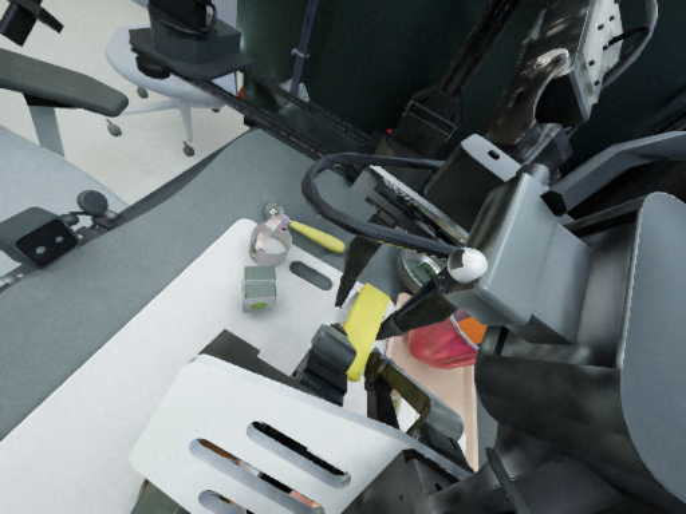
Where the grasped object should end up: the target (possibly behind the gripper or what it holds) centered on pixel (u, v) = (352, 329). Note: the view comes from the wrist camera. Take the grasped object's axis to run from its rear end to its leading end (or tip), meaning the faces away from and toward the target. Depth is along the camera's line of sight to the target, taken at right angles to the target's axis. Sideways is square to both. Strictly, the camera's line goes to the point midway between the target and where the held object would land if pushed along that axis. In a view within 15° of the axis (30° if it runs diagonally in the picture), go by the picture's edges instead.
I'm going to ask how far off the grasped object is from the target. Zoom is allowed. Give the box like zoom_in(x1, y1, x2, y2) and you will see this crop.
zoom_in(250, 230, 460, 440)
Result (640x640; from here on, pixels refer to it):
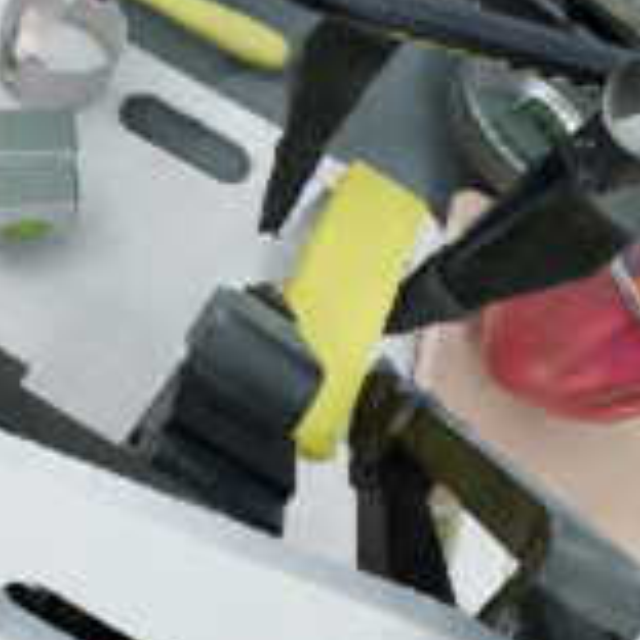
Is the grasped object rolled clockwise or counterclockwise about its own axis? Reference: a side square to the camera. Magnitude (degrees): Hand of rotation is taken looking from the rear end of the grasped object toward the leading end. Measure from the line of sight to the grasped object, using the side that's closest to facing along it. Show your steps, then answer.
Across its leading end, its midline runs from (289,278) to (367,329)
Square to the camera, that would run from (306,260) to (352,347)
So it's rolled about 33° counterclockwise
Answer: counterclockwise, 33°
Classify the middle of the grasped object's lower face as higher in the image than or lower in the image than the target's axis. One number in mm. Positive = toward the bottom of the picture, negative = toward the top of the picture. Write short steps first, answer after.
Leading end at (329,303), target at (311,303)
Gap along the axis ≈ 10.3 mm
Pushed straight on, it lands at (313,316)
Its miss has a component of 10.9 px toward the bottom of the picture
Scale that way ≈ 3.76 px/mm
Offset = 10.9 / 3.76 = 2.9 mm
Answer: 2.9
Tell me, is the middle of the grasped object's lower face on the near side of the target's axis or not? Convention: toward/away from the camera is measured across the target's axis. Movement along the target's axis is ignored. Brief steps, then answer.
Leading end at (329,303), target at (311,303)
Gap along the axis ≈ 10.3 mm
Pushed straight on, it lands at (313,316)
Its miss has a component of 7.0 px to the near side
Scale that way ≈ 3.15 px/mm
Offset = 7.0 / 3.15 = 2.2 mm
Answer: yes
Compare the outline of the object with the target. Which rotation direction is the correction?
Clockwise
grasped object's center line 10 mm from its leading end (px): (346,293)
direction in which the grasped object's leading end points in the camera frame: [-0.40, 0.47, 0.78]
